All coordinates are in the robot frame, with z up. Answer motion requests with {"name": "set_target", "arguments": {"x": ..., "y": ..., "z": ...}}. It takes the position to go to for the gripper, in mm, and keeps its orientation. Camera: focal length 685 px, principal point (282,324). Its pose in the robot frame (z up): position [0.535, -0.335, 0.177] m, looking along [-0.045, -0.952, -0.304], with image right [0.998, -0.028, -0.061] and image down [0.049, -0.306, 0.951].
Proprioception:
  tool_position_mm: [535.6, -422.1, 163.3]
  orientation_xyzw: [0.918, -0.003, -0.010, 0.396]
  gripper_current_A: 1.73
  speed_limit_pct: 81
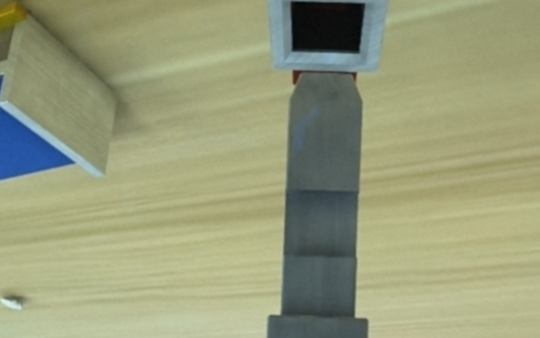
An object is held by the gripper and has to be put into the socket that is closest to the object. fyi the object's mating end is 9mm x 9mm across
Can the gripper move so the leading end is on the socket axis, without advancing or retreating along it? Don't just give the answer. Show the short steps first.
Now at [535.6, -422.1, 163.3]
Move by [-0.2, 0.0, 0.0]
x: 535.6 - 0.2 = 535.4
y: -422.1 + 0.0 = -422.1
z: 163.3 + 0.0 = 163.3
Final answer: {"name": "set_target", "arguments": {"x": 535.4, "y": -422.1, "z": 163.3}}
